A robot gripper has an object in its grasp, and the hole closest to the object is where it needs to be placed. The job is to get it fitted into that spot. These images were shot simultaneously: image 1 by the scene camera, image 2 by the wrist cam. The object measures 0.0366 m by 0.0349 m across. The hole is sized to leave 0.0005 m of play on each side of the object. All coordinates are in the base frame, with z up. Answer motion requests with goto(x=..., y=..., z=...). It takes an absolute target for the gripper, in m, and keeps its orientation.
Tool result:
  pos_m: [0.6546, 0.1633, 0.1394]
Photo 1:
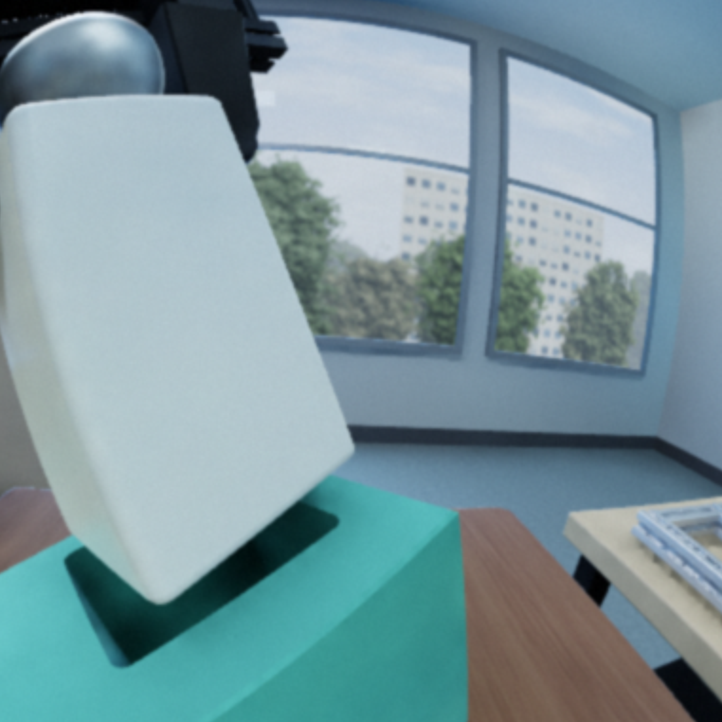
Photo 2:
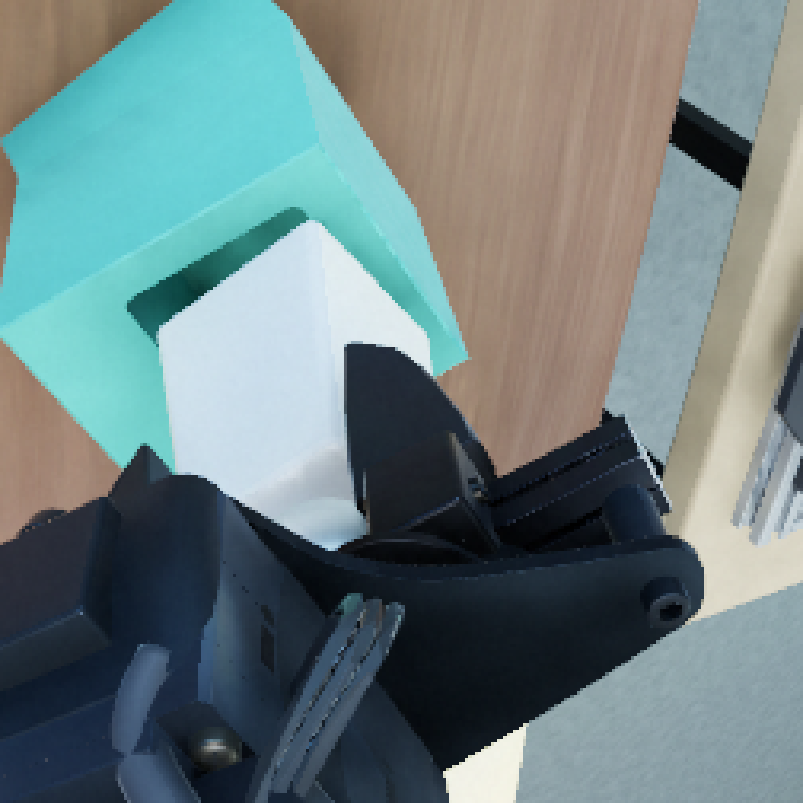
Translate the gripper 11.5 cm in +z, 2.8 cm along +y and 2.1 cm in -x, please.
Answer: goto(x=0.6336, y=0.1913, z=0.2544)
